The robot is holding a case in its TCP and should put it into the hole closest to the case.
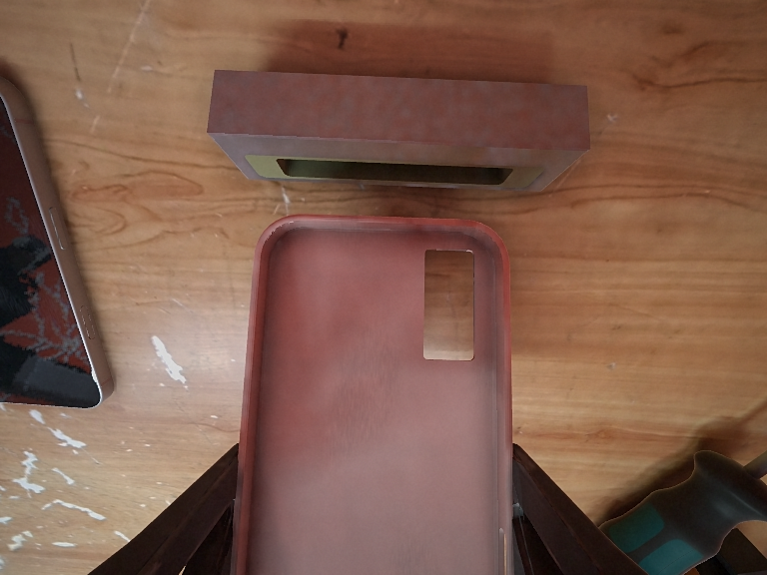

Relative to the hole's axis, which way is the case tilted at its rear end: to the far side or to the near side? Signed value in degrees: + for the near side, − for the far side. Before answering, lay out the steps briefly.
If it were straight, the case would be seen about 70° from end-on
It's seen about 71° from end-on
Its rear end leans 71 - 70 = 1° to the far side, so its leading end points to the near side
=> -1

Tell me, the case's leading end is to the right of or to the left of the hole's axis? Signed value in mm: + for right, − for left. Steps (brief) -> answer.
Leading end at (383, 220), hole at (394, 172)
Gap along the axis ≈ 18.0 mm
Pushed straight in, it lands at (385, 166)
Its miss has a component of 8.6 px left
Scale that way ≈ 3.09 px/mm
Offset = 8.6 / 3.09 = 2.8 mm
=> -2.8

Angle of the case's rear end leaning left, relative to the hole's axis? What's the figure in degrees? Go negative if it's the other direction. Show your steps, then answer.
Leading end at (383, 220)
50 mm back along its center line: (378, 386)
If it were straight, that would be at (376, 387)
The difference has a component of 1.6 px right
At about 3.45 px/mm, that's 1.6 / 3.45 = 0.5 mm
Its rear end leans asin(0.5 / 50) = 1° that way, so its leading end points left
=> -1

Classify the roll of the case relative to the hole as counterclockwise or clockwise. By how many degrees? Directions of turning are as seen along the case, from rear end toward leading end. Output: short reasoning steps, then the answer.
Across its leading end, its midline runs from (285, 217) to (480, 224)
Matched to the hole, that would run from (286, 217) to (480, 224)
So it's rolled about 0°
=> 0 degrees

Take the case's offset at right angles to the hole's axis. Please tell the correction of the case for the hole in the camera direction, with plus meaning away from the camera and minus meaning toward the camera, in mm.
+3.7 mm

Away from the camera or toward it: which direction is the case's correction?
Away from the camera.
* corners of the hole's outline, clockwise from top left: (274, 158), (515, 168), (500, 185), (285, 176)
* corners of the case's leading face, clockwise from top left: (280, 211), (486, 218), (475, 229), (290, 222)
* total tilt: 1 degree
